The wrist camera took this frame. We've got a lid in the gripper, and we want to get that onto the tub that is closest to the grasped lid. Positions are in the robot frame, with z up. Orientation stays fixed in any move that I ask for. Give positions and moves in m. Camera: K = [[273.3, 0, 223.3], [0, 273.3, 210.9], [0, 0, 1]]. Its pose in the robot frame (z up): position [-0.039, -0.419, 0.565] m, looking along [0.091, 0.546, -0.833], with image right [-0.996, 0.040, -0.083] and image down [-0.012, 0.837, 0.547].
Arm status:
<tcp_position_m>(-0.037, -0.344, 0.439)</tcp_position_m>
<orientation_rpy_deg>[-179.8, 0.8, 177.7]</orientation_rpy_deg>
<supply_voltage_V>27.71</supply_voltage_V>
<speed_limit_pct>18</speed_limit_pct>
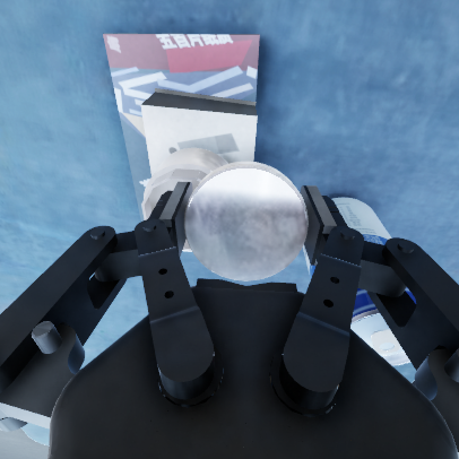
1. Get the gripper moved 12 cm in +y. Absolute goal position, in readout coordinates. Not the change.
(-0.037, -0.224, 0.439)
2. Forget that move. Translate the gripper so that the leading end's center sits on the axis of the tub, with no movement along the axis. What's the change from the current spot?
(0.033, 0.007, 0.000)
